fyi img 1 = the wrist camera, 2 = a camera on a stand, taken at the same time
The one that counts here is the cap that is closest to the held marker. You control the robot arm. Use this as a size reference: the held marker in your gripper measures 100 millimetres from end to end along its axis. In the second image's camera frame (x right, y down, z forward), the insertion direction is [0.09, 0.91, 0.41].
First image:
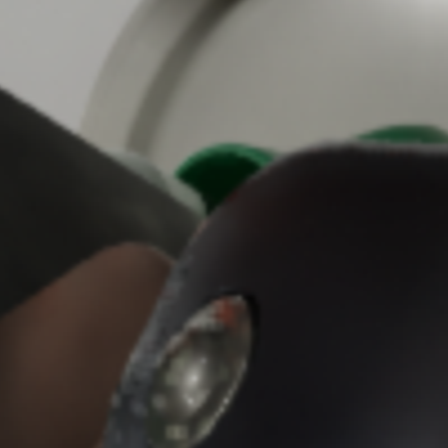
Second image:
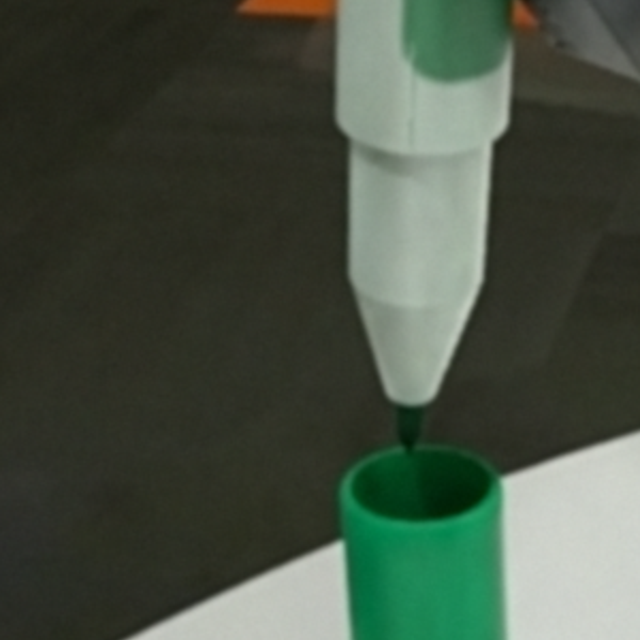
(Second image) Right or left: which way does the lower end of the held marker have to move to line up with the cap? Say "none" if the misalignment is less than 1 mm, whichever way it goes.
none
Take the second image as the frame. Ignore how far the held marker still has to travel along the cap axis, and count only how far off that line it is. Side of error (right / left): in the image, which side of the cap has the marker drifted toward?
Left
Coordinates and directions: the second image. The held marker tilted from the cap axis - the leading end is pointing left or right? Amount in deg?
left, 4°
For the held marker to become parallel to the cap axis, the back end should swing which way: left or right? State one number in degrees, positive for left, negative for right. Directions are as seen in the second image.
4
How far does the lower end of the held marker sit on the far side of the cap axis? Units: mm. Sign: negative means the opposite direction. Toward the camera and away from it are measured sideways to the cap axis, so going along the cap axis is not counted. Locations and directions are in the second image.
0.5
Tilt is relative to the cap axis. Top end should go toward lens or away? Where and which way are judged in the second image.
away
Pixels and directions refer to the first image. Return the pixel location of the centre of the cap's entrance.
[224, 219]
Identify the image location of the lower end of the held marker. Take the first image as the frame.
[221, 208]
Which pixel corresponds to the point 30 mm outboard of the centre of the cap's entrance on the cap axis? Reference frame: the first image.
[23, 199]
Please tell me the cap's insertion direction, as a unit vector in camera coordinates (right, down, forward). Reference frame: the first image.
[0.42, 0.22, 0.88]
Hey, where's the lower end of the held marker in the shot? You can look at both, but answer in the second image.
[408, 456]
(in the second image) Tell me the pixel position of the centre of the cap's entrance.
[420, 484]
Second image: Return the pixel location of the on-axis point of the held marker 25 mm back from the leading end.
[421, 116]
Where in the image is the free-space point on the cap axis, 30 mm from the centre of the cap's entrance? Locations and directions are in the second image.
[398, 57]
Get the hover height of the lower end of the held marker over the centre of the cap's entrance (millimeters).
1.9 mm
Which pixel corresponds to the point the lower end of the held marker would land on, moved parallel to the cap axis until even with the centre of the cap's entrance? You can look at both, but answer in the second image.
[409, 481]
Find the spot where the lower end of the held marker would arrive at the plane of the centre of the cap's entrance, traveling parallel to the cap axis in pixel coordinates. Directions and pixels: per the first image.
[231, 209]
